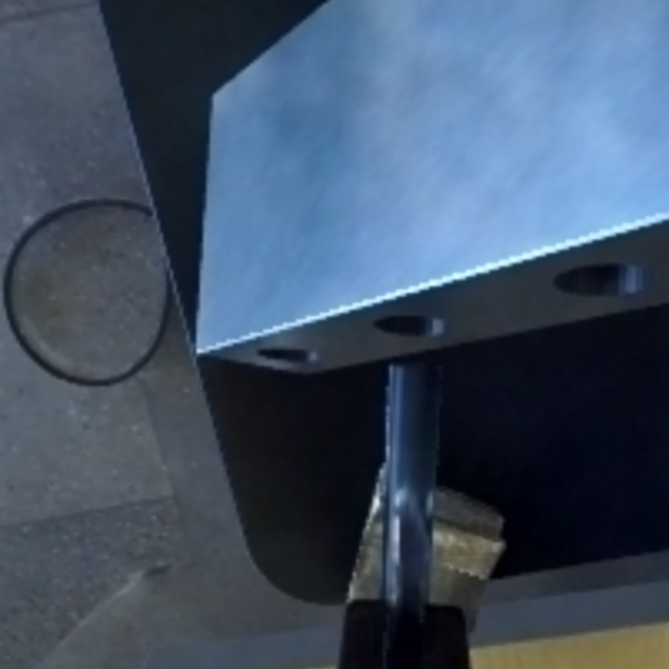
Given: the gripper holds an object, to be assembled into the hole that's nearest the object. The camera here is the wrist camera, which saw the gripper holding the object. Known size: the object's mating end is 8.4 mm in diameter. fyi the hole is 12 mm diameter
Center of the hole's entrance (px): (412, 326)
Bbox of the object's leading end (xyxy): [389, 363, 441, 366]
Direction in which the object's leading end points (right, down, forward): [0.05, -0.99, -0.14]
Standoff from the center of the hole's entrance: 4.4 mm
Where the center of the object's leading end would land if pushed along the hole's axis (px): (416, 338)
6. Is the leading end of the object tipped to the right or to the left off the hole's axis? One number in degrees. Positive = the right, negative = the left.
0
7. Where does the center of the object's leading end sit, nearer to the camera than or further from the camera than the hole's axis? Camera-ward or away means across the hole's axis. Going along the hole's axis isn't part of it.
Further
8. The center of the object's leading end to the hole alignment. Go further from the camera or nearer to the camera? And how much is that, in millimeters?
Nearer, 7.9 mm
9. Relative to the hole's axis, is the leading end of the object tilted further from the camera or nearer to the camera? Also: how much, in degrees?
Nearer, 14 degrees
